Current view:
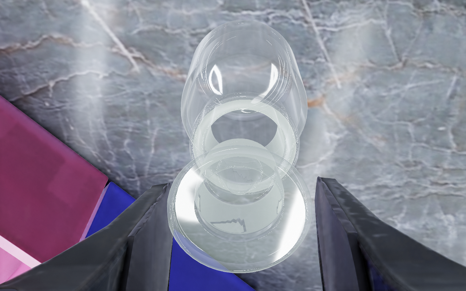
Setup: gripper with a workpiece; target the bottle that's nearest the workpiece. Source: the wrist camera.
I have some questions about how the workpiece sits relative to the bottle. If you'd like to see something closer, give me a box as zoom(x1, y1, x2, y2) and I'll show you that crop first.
zoom(170, 100, 350, 280)
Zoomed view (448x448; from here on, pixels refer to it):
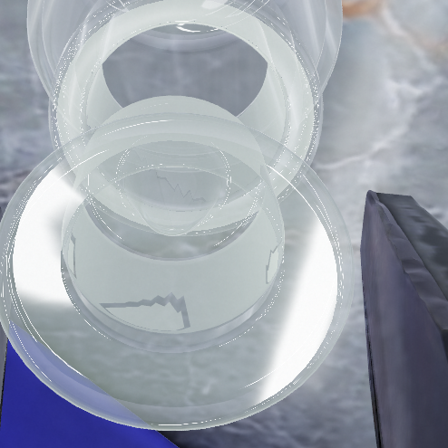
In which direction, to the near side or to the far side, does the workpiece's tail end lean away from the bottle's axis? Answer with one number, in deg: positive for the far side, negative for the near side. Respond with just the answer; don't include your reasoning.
+0.4
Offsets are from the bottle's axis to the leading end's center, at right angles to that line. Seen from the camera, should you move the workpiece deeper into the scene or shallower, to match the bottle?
Shallower
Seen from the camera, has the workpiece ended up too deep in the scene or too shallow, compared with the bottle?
Too deep
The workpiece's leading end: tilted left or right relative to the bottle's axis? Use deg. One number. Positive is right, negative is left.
-0.3
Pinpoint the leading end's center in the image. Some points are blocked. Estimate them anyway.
(172, 180)
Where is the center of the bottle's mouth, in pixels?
(185, 118)
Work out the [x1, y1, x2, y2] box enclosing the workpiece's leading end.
[78, 94, 266, 261]
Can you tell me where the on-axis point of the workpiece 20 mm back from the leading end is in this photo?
(173, 269)
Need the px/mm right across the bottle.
8.1
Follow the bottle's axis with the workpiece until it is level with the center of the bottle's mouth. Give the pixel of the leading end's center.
(172, 149)
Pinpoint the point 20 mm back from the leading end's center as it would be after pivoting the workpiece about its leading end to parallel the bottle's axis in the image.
(171, 268)
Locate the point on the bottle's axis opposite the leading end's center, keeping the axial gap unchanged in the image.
(186, 148)
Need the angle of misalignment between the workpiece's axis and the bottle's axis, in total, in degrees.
0.5 deg
